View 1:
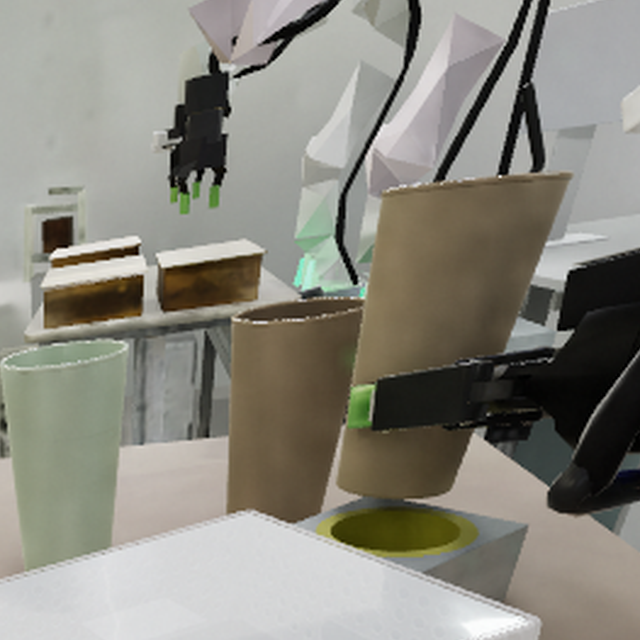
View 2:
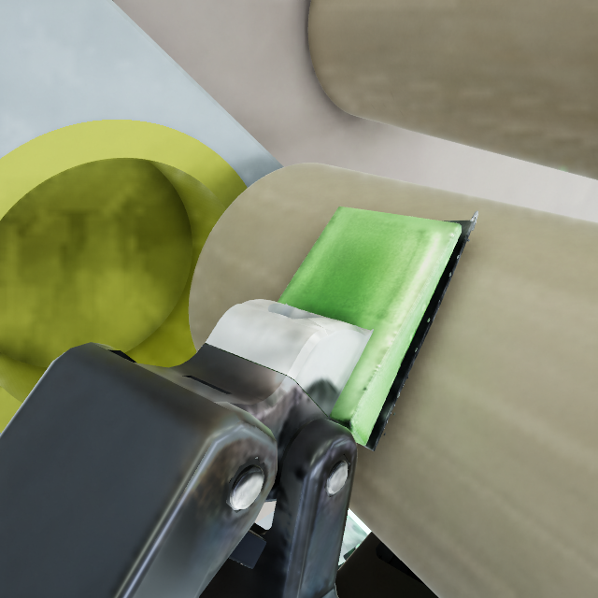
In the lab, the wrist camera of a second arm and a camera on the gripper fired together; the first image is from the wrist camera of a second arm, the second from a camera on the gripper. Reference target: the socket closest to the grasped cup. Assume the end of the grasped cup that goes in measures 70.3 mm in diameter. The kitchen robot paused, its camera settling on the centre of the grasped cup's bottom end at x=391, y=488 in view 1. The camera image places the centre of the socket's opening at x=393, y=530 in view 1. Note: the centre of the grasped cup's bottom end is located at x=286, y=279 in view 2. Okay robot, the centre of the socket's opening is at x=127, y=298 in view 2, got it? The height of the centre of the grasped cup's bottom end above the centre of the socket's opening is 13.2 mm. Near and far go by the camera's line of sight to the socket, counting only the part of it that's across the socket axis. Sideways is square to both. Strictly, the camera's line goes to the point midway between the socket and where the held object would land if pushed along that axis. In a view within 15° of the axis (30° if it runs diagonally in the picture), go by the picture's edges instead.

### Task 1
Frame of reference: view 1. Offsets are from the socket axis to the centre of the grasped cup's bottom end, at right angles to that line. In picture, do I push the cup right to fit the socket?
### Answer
Yes
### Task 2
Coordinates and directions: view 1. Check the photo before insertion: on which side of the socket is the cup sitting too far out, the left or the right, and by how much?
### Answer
The left, 6 mm
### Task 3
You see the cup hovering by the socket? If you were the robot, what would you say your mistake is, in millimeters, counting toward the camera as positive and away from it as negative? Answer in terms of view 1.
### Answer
-40 mm
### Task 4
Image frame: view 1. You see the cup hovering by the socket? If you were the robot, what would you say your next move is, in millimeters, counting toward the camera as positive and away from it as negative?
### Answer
+40 mm
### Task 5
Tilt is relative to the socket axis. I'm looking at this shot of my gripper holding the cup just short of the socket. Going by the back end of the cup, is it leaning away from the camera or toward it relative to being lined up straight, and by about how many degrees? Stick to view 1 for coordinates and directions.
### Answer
Away from the camera, 6°
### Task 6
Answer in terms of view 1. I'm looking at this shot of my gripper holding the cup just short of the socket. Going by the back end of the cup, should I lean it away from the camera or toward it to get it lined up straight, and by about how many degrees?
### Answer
Toward the camera, 6°
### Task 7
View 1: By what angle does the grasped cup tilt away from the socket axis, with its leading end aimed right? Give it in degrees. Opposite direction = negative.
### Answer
-3
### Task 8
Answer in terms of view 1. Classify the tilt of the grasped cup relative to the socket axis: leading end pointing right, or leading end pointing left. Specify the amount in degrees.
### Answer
3° left
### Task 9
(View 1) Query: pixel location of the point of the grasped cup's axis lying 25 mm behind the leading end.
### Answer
x=402, y=447
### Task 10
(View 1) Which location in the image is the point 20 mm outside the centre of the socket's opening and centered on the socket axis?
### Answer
x=401, y=498
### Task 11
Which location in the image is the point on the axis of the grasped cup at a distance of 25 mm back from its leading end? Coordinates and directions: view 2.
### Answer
x=350, y=314
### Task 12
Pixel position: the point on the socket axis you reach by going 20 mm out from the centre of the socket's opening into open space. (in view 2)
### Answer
x=160, y=327
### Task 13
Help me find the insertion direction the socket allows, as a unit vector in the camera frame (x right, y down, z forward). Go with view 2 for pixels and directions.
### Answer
[-0.60, -0.34, 0.72]
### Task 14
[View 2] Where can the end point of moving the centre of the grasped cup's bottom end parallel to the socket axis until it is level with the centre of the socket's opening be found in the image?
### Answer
x=260, y=265
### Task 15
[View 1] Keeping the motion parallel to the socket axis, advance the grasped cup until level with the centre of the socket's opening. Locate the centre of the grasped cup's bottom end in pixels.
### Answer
x=387, y=508
